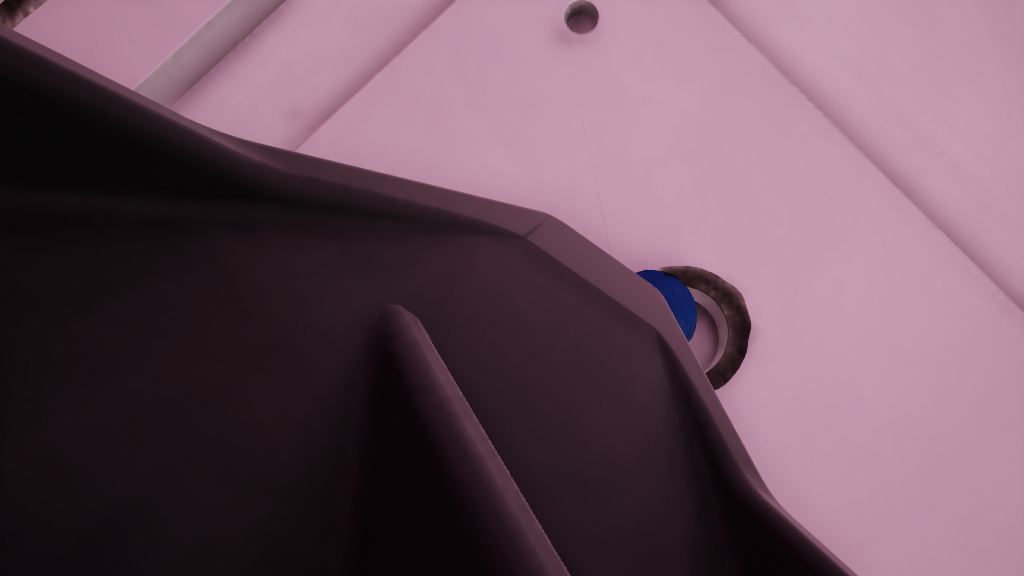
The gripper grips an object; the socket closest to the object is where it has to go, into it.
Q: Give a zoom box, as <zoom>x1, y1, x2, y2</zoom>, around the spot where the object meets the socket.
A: <zoom>510, 170, 740, 400</zoom>
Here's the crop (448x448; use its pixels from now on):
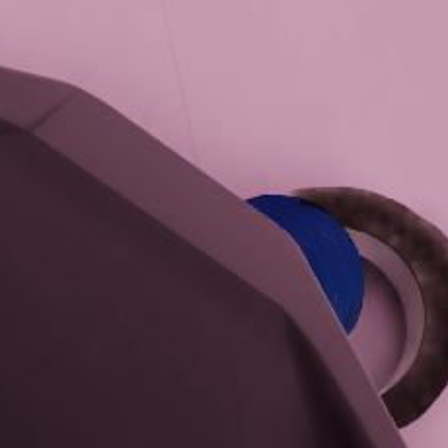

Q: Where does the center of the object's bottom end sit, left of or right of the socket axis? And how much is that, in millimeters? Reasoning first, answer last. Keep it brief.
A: Leading end at (282, 279), socket at (334, 315)
Gap along the axis ≈ 3.8 mm
Pushed straight in, it lands at (278, 286)
Its miss has a component of 55.3 px left
Scale that way ≈ 20.68 px/mm
Offset = 55.3 / 20.68 = 2.7 mm
Answer: left, 2.7 mm

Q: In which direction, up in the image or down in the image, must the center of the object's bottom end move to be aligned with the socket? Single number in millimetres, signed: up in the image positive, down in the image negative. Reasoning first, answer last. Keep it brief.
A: Leading end at (282, 279), socket at (334, 315)
Gap along the axis ≈ 3.8 mm
Pushed straight in, it lands at (278, 286)
Its miss has a component of 29.9 px up in the image
Scale that way ≈ 20.49 px/mm
Offset = 29.9 / 20.49 = 1.5 mm
Answer: -1.5
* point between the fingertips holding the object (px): (25, 311)
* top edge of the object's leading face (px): (274, 192)
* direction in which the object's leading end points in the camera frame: [0.46, -0.12, 0.88]
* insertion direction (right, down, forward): [0.07, 0.11, 0.99]
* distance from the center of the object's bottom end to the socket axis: 3.0 mm
